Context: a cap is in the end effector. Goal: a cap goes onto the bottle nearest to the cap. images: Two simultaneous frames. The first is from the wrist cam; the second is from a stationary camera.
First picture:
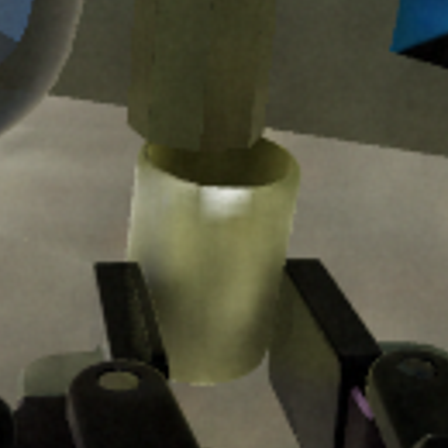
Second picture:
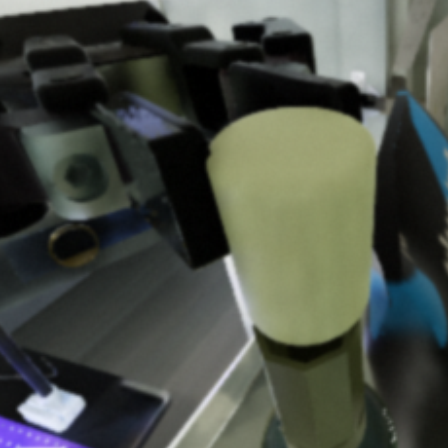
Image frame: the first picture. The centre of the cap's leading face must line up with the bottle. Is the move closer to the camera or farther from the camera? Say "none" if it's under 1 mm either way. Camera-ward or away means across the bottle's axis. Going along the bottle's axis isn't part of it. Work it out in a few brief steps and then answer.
The first picture: leading end at [220, 155], bottle at [195, 128]
The second picture: leading end at [308, 291], bottle at [306, 321]
Let g be the gap along the axis, d the offset away from the first picture's camera, and s the offset to the right in the first picture
s ≈ 4.1 mm
In the first picture it looks 3.7 mm out along the axis: 0.95 g - 0.32 d = 3.7
In the second picture it looks 1.4 mm across the axis (right is positive): 0.66 d + 0.75 s = 1.4
Solving: g = 3.0 mm, d = -2.5 mm
Answer: farther

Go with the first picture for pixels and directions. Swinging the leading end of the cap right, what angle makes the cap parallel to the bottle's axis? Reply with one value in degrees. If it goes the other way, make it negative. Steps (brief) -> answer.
Leading end at [220, 155]
30 mm back along its center line: [200, 322]
If it were straight, that would be at [202, 330]
The difference has a component of 2.2 px left
At about 6.16 px/mm, that's 2.2 / 6.16 = 0.4 mm
Its rear end leans asin(0.4 / 30) = 1° that way, so its leading end points right
Answer: -1

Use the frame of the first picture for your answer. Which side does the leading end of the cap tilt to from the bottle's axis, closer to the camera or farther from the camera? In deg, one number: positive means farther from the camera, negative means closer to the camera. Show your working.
Leading end at [220, 155]
30 mm back along its center line: [200, 322]
If it were straight, that would be at [202, 330]
The difference has a component of 7.2 px farther from the camera
At about 2.97 px/mm, that's 7.2 / 2.97 = 2.4 mm
Its rear end leans asin(2.4 / 30) = 5° that way, so its leading end points closer to the camera
Answer: -5
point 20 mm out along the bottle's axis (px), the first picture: [184, 248]
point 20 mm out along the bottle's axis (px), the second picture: [292, 241]
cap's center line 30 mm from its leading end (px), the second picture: [296, 163]
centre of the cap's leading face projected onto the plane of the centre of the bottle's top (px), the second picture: [309, 301]
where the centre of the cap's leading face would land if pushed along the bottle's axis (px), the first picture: [222, 136]
